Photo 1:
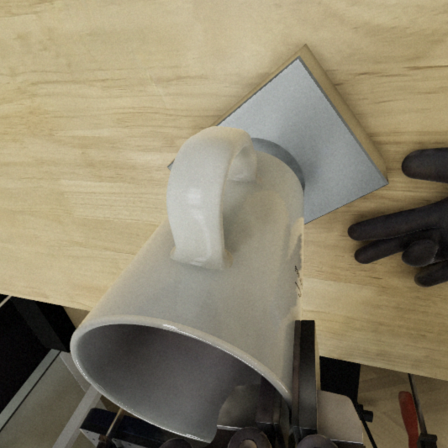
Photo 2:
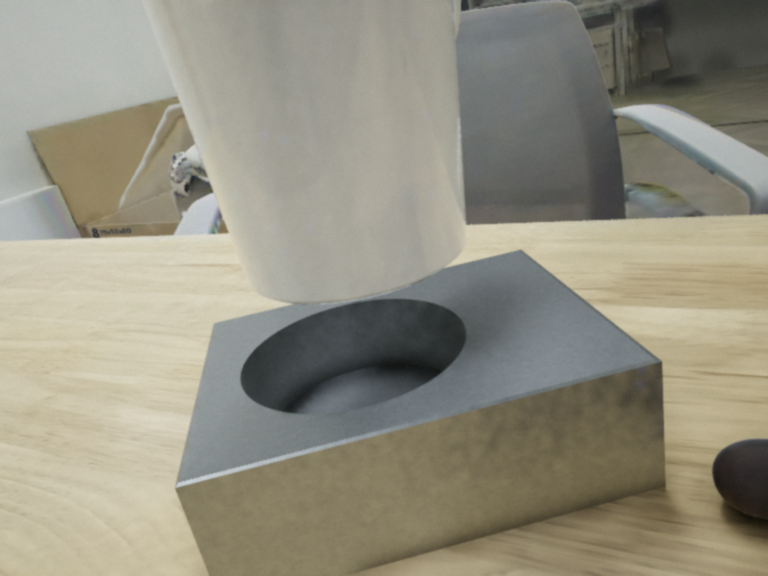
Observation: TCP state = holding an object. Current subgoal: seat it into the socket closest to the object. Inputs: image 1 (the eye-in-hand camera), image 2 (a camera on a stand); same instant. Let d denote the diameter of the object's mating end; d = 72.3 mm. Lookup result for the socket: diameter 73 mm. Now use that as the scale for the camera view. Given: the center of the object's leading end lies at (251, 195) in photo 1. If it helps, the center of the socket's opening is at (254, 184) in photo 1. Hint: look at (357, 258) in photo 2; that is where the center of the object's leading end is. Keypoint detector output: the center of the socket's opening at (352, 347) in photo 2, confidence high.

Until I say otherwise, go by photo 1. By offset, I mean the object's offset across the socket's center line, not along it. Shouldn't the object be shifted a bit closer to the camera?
No
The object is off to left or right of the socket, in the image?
Right
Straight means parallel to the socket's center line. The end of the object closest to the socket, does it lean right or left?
It leans left.
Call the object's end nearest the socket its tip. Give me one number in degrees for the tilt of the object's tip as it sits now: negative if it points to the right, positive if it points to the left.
+1.7°
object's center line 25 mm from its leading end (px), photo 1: (242, 218)
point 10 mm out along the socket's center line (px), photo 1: (251, 191)
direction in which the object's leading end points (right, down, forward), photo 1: [0.24, -0.59, 0.77]
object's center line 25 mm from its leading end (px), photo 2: (341, 180)
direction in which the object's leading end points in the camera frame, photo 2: [0.18, 0.90, 0.40]
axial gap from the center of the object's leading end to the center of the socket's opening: 27.8 mm
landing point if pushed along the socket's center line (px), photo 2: (375, 336)
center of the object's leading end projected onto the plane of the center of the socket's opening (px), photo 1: (259, 175)
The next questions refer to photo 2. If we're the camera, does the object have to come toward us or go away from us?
toward us
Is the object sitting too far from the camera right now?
Yes
